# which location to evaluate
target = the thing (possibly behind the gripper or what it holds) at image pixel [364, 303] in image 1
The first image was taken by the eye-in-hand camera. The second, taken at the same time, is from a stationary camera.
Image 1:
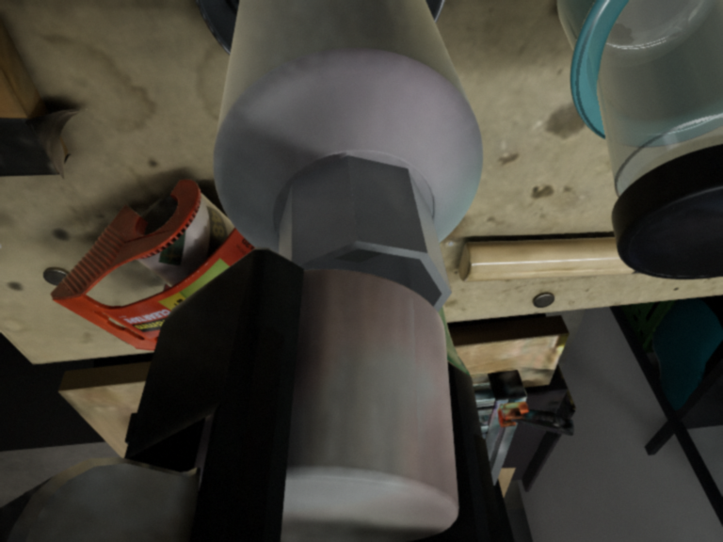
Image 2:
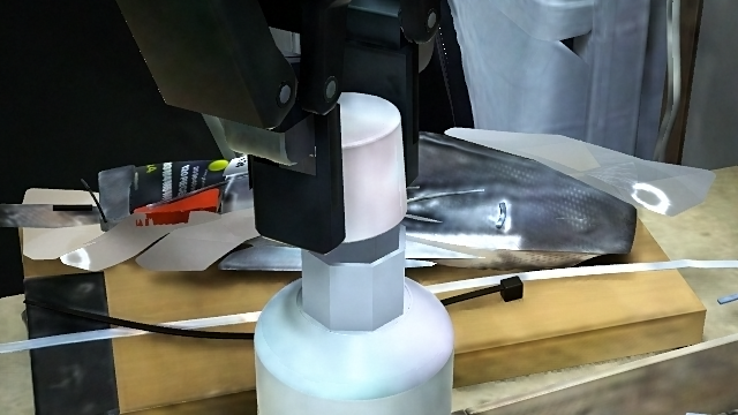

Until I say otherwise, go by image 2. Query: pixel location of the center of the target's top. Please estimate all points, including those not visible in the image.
(353, 236)
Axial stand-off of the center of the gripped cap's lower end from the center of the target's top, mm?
4.4 mm
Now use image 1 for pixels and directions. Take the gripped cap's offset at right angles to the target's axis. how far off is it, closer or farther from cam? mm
farther, 1.5 mm
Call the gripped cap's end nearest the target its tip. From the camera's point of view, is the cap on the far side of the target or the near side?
The far side
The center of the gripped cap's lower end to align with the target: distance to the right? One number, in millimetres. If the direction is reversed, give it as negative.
4.8
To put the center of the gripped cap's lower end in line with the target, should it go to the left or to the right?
Right
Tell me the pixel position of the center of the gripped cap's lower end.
(336, 335)
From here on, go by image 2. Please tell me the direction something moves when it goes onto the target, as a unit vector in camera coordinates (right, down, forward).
[0.00, 0.83, 0.55]
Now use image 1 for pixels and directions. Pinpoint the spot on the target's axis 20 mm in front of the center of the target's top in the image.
(379, 425)
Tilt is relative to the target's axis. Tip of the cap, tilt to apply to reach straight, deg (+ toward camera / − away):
-2°
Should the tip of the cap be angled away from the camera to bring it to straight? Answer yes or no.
yes
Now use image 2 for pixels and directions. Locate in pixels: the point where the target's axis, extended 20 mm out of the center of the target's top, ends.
(353, 167)
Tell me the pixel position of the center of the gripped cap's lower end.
(342, 212)
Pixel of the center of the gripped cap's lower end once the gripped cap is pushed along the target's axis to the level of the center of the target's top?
(342, 227)
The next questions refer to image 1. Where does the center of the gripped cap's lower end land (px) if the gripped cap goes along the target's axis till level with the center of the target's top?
(334, 312)
